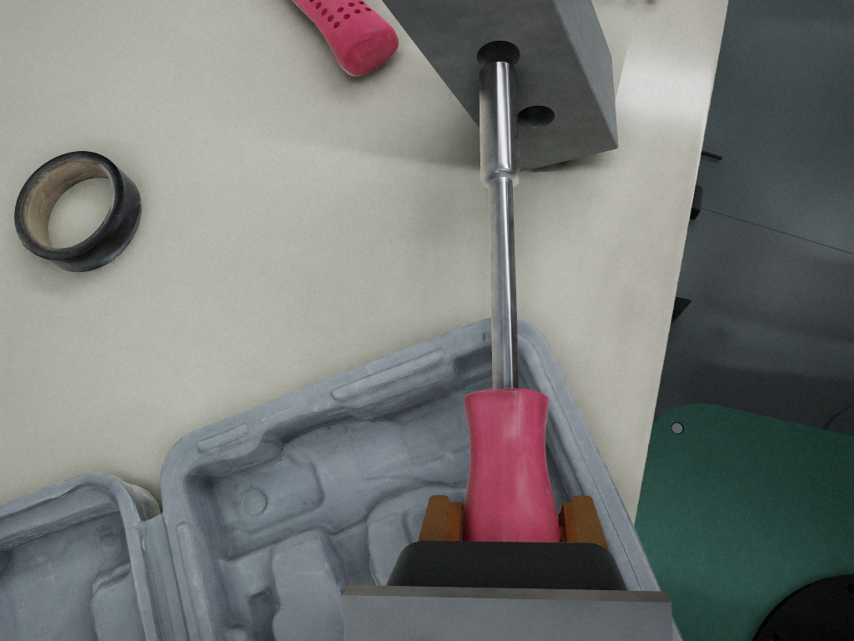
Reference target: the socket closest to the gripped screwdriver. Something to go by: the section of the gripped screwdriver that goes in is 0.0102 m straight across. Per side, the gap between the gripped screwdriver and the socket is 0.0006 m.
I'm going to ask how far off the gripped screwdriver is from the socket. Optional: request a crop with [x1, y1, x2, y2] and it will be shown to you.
[370, 10, 580, 220]
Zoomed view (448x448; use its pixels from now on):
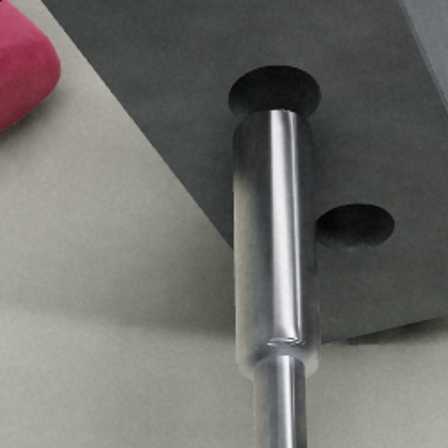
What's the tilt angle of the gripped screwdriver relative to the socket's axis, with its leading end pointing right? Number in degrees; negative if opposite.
-0.8
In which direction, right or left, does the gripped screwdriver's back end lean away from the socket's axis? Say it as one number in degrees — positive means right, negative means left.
0.8
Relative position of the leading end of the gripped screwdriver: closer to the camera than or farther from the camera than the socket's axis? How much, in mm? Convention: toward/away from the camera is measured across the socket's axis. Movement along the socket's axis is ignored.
Farther, 6.4 mm
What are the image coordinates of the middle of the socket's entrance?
(274, 98)
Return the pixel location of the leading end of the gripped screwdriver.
(272, 134)
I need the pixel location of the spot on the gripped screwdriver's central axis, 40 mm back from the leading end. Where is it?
(280, 416)
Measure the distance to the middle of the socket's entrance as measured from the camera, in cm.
18.2 cm
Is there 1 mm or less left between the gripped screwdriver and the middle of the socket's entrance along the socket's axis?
Yes
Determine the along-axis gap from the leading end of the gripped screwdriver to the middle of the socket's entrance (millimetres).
0.2 mm
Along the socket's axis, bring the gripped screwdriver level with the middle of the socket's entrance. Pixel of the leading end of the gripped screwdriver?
(272, 132)
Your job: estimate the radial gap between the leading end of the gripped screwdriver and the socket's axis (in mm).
6.4 mm
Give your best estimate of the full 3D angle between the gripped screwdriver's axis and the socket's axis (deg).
0.8°
